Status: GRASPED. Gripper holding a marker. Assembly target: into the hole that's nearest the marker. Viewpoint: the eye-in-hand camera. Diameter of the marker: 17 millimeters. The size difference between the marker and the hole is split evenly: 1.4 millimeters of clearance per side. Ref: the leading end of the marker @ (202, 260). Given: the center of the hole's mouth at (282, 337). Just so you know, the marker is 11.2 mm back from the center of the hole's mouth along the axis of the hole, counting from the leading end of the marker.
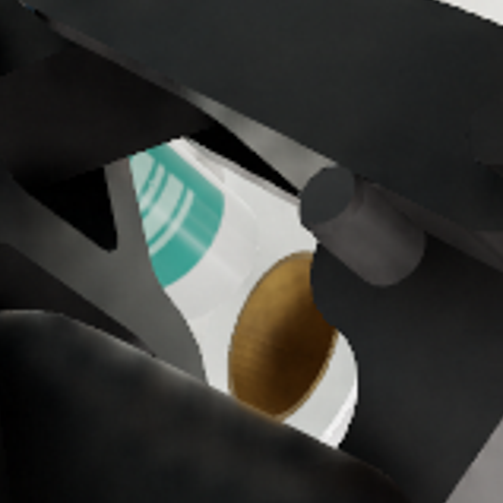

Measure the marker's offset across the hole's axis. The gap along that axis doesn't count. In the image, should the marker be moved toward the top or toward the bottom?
Bottom
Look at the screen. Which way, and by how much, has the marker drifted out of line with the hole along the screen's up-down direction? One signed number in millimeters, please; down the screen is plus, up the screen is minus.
-5.2 mm
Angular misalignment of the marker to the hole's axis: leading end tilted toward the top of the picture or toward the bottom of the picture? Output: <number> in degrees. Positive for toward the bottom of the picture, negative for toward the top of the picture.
14.0
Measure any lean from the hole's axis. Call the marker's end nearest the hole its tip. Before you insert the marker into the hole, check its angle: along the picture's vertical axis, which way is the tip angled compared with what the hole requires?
Down
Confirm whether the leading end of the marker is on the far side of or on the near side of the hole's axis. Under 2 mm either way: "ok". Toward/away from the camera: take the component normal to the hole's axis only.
Far side
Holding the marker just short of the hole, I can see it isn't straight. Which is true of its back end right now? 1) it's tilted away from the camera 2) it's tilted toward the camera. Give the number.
2
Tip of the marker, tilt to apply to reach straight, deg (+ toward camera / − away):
11.1°
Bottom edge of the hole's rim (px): (253, 415)
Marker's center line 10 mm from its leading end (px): (151, 218)
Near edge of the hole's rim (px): (327, 355)
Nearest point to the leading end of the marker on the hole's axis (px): (207, 310)
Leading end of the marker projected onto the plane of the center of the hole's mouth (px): (275, 288)
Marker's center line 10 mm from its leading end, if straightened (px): (133, 234)
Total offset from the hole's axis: 7.3 mm
